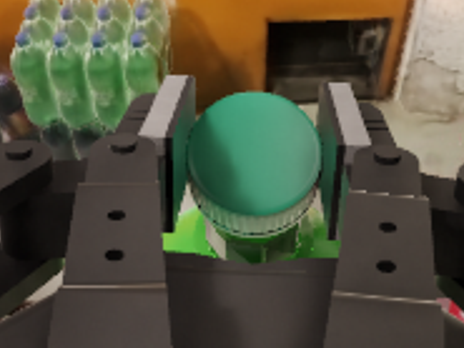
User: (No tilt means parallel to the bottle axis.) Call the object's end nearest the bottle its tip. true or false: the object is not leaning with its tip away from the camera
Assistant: false
